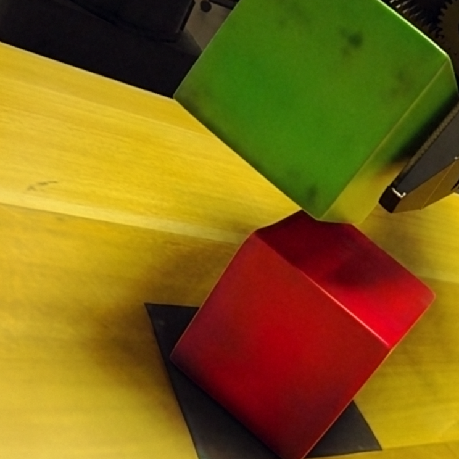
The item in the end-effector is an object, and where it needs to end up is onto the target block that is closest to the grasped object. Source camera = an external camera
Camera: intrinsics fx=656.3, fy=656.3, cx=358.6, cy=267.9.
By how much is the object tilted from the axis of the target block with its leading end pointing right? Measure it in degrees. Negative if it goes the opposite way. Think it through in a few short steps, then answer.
Leading end at (275, 169)
30 mm back along its center line: (358, 59)
If it were straight, that would be at (346, 52)
The difference has a component of 10.4 px right
At about 4.82 px/mm, that's 10.4 / 4.82 = 2.2 mm
Its top leans asin(2.2 / 30) = 4° that way, so its leading end points left
=> -4

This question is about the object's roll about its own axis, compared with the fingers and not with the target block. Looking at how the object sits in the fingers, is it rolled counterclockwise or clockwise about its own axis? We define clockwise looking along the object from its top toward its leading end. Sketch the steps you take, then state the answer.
Across its leading end, its midline runs from (211, 115) to (341, 224)
Square in the fingers, that would run from (209, 114) to (342, 224)
So it's rolled about 3° clockwise
=> clockwise

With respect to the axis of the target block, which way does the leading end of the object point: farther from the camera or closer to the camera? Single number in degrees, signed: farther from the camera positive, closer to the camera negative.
-15

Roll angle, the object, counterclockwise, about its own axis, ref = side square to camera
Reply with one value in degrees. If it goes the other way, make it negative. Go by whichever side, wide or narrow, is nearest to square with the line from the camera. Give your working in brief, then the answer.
Across its leading end, its midline runs from (211, 115) to (341, 224)
Square to the camera, that would run from (202, 112) to (344, 222)
So it's rolled about 19° clockwise
=> -19

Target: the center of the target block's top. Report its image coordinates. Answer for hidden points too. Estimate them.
(354, 263)

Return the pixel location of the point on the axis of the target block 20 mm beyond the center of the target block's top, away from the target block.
(403, 196)

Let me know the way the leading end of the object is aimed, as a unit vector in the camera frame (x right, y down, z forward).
[-0.62, 0.76, 0.17]

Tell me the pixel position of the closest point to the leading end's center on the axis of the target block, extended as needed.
(372, 238)

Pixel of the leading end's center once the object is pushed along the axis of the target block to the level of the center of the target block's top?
(258, 196)
